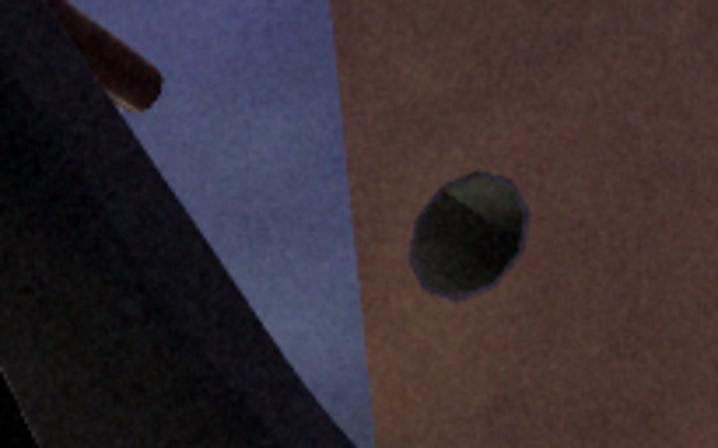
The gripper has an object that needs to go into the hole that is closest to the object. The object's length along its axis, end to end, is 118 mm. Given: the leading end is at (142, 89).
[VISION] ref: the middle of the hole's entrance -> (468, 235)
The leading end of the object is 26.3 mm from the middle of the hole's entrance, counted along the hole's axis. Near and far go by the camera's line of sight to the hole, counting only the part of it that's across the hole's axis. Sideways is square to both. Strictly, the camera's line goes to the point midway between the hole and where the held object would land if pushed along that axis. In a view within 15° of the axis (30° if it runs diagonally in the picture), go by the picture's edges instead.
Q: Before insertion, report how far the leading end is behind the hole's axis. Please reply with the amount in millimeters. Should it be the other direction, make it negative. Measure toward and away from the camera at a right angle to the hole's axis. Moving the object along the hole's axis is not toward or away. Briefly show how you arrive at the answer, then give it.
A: Leading end at (142, 89), hole at (468, 235)
Gap along the axis ≈ 26.3 mm
Pushed straight in, it lands at (429, 285)
Its miss has a component of 2.1 px away from the viewer
Scale that way ≈ 13.24 px/mm
Offset = 2.1 / 13.24 = 0.2 mm
Answer: 0.2
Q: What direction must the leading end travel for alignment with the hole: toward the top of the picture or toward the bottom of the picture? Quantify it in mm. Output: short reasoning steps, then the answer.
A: Leading end at (142, 89), hole at (468, 235)
Gap along the axis ≈ 26.3 mm
Pushed straight in, it lands at (429, 285)
Its miss has a component of 62.5 px toward the bottom of the picture
Scale that way ≈ 17.02 px/mm
Offset = 62.5 / 17.02 = 3.7 mm
Answer: 3.7 mm up
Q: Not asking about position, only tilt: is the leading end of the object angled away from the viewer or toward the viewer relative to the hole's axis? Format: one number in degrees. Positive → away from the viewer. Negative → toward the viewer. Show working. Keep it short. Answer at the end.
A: Leading end at (142, 89)
10 mm back along its center line: (18, 7)
If it were straight, that would be at (13, 2)
The difference has a component of 6.5 px toward the viewer
At about 11.65 px/mm, that's 6.5 / 11.65 = 0.6 mm
Its tail end leans asin(0.6 / 10) = 3° that way, so its leading end points away from the viewer
Answer: 3
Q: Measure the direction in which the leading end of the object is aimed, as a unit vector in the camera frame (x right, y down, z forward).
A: [0.69, 0.44, 0.57]
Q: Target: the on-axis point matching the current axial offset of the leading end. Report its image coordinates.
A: (184, 33)
